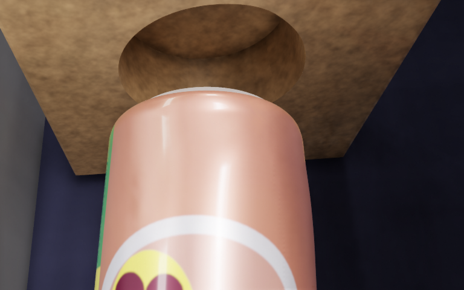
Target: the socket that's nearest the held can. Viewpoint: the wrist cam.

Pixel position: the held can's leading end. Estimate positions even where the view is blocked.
[208, 122]
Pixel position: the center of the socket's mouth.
[213, 71]
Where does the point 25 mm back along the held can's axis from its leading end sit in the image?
[207, 190]
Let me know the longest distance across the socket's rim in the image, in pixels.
188
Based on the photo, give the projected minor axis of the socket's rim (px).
114
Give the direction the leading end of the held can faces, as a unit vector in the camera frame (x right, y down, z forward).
[-0.01, -0.92, 0.39]
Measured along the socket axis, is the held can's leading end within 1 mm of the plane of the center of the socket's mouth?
No
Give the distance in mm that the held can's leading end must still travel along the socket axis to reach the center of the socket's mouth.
22 mm
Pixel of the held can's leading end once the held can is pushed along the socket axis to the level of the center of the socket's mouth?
[203, 71]
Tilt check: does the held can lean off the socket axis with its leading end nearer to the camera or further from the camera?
Nearer
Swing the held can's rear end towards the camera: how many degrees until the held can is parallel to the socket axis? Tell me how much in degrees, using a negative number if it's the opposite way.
5
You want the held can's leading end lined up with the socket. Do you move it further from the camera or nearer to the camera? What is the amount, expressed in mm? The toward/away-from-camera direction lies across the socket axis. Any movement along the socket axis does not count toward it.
1 mm further
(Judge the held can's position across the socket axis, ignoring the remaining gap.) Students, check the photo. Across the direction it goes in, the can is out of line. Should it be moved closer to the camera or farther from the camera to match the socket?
Farther
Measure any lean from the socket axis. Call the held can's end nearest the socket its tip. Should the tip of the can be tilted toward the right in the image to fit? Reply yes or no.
no
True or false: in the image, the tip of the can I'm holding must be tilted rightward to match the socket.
False
